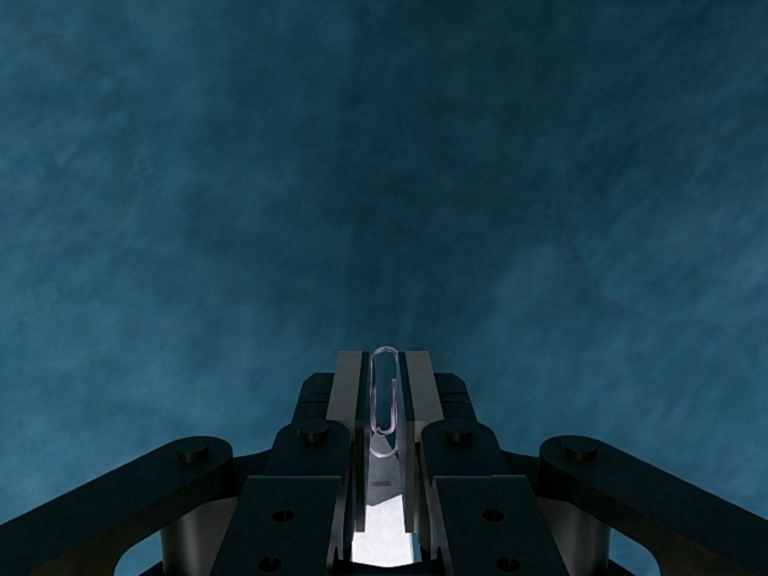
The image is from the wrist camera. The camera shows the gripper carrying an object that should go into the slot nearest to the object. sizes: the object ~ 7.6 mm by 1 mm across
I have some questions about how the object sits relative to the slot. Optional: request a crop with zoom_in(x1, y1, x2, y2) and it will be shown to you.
zoom_in(300, 310, 510, 520)
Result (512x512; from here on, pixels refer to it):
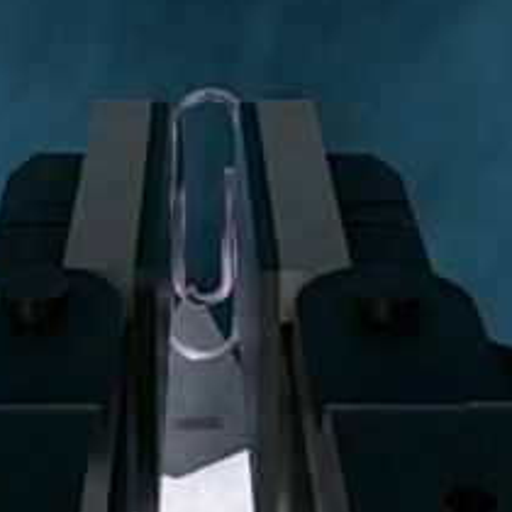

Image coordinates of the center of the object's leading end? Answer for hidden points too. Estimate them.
[203, 360]

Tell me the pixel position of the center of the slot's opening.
[181, 424]

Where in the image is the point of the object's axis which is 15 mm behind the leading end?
[203, 224]

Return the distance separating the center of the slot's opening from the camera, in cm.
17.0 cm

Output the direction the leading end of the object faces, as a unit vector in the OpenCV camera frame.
[0.00, 0.93, 0.37]

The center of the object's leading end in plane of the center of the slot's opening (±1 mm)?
no

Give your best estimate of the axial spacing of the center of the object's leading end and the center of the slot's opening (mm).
3.6

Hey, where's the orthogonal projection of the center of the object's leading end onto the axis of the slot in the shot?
[177, 392]

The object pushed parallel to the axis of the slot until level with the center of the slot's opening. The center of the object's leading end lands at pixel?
[207, 391]

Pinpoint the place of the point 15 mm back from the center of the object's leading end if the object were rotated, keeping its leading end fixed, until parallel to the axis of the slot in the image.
[188, 224]

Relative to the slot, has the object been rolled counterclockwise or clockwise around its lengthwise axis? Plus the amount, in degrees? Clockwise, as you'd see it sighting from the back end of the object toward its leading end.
3° counterclockwise

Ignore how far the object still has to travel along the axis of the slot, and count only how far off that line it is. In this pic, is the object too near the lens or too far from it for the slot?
Too far

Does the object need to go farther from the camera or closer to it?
Closer to the camera, by 4.6 mm.

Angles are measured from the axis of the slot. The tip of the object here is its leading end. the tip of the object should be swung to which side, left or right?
right

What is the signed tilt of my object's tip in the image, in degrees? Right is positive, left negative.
-5°
